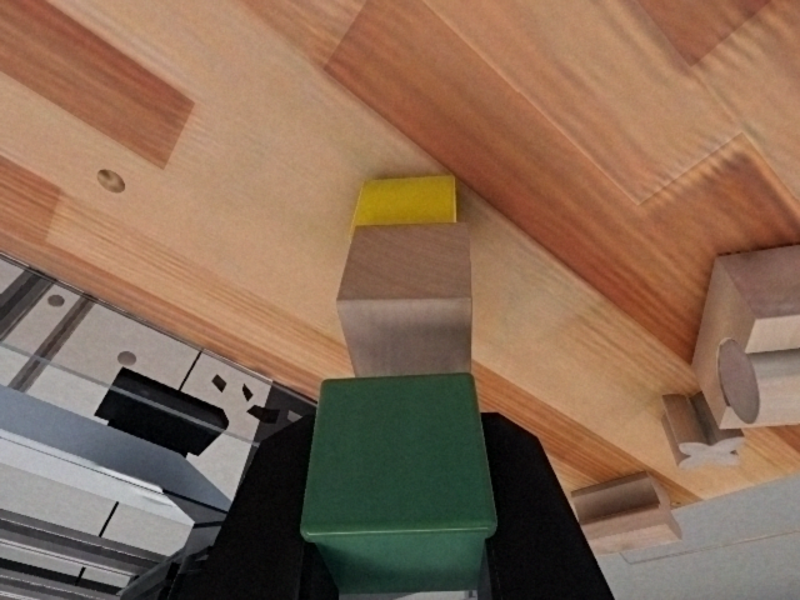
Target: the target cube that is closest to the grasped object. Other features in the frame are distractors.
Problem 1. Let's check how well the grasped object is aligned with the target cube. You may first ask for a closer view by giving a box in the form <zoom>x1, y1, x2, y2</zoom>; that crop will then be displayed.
<zoom>220, 180, 640, 600</zoom>
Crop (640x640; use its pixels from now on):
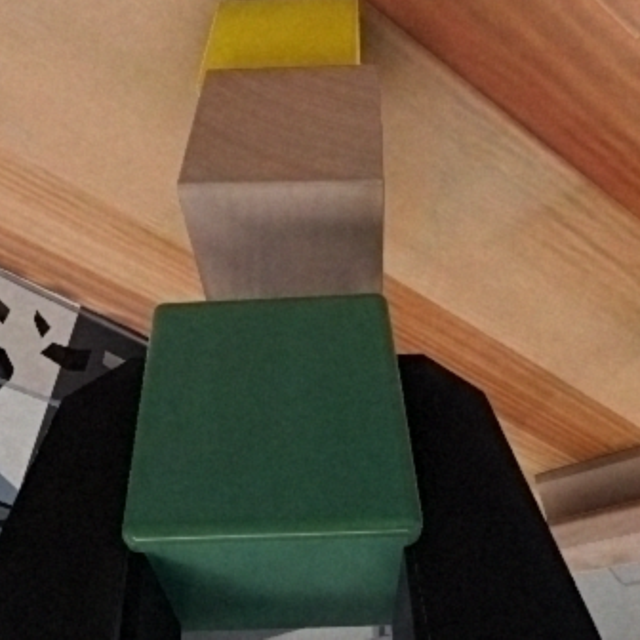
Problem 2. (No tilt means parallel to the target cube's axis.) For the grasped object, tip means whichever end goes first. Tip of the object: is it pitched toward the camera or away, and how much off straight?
Away, 2°
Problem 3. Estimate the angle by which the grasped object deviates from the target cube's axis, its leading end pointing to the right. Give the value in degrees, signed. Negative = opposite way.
-5
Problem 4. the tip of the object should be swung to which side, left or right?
right
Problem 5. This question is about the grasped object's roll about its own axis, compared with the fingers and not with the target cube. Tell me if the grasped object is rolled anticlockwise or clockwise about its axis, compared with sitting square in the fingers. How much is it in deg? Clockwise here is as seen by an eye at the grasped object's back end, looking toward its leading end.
0°
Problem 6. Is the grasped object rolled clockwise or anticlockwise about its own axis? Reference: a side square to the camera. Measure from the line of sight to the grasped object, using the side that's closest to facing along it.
anticlockwise
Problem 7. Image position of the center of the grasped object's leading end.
[276, 360]
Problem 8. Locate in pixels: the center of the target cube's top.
[286, 253]
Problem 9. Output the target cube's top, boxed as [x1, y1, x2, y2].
[174, 184, 385, 310]
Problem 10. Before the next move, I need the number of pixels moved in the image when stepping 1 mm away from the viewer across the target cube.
4.2
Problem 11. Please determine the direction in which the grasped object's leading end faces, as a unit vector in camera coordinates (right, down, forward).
[-0.01, -0.68, 0.73]
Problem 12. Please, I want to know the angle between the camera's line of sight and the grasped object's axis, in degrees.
57°
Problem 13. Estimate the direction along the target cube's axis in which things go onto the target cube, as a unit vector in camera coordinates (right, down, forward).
[0.08, -0.70, 0.71]
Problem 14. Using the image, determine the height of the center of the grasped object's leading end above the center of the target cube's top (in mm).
19.0 mm
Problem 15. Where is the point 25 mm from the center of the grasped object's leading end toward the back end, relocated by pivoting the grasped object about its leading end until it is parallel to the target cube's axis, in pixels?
[258, 557]
